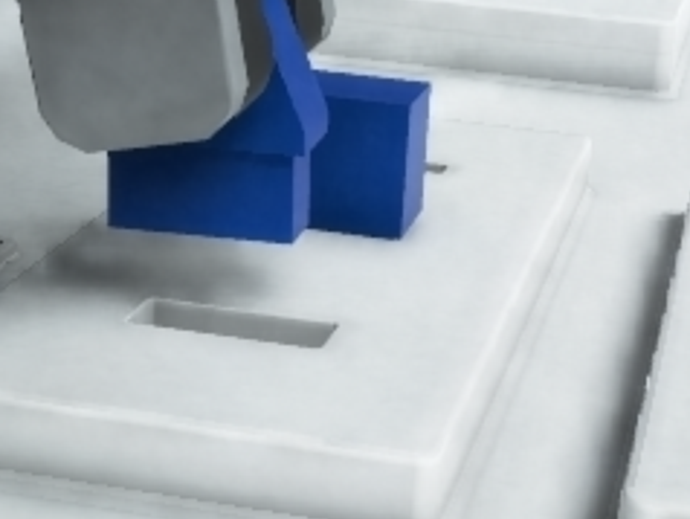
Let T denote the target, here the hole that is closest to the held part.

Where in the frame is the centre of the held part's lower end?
(209, 225)

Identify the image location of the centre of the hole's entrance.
(232, 321)

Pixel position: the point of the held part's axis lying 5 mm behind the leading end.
(209, 176)

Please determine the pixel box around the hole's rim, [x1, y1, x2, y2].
[123, 296, 339, 348]

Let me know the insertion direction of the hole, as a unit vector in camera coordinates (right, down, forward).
[-0.07, 0.95, 0.29]

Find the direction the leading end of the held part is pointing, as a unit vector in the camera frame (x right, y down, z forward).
[-0.04, 0.95, 0.30]

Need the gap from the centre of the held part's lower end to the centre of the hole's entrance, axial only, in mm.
8 mm

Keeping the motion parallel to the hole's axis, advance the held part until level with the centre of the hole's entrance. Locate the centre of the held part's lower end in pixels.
(206, 304)

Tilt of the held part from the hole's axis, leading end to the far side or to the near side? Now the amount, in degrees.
0 degrees

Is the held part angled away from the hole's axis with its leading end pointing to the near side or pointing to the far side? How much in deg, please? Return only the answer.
0 degrees

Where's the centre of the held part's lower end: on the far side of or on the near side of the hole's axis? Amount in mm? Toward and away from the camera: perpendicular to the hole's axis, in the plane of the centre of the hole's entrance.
Far side, 5 mm

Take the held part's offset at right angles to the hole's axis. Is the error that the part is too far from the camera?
Yes

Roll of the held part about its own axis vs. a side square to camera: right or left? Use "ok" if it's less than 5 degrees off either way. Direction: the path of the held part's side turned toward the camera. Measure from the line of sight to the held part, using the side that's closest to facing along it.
Left

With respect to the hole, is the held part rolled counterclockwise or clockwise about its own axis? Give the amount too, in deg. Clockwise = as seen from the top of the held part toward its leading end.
Counterclockwise, 1 degree

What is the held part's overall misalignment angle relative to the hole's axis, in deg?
2 degrees
